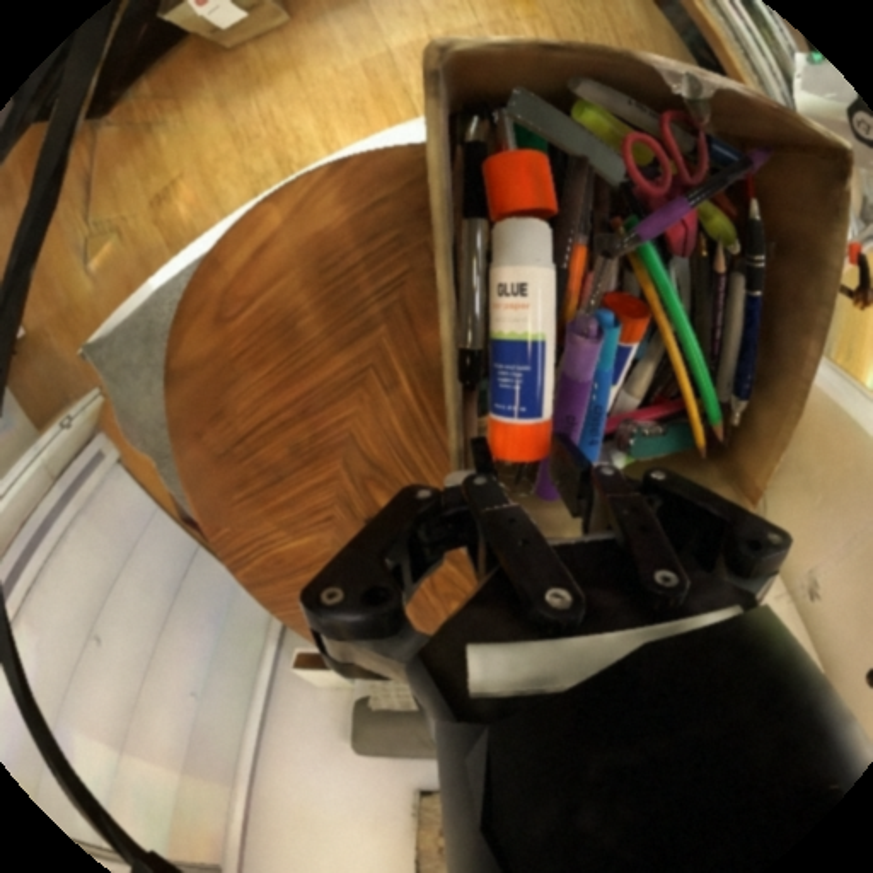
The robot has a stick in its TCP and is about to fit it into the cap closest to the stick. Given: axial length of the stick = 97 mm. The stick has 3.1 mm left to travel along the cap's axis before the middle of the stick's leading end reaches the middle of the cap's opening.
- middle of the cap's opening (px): (524, 216)
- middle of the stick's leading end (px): (521, 223)
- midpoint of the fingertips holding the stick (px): (517, 454)
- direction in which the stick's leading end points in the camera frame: [-0.03, -0.96, -0.27]
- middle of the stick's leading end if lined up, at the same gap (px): (525, 223)
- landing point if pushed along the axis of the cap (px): (520, 216)
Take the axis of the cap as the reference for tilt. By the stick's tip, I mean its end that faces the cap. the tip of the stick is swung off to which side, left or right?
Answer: right
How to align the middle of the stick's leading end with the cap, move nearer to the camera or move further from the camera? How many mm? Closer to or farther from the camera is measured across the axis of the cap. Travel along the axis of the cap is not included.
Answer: Unclear from this view: somewhere between 12 mm nearer and 2 mm further. I'd look again from closer, or from another side.
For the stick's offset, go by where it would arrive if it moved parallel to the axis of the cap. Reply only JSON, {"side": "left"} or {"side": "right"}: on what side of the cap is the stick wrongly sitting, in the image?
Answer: {"side": "left"}
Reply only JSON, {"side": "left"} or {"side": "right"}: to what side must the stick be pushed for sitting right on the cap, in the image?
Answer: {"side": "right"}
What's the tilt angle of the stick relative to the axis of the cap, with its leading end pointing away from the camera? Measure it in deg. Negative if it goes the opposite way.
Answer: 5
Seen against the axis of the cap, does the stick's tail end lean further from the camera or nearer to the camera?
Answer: nearer
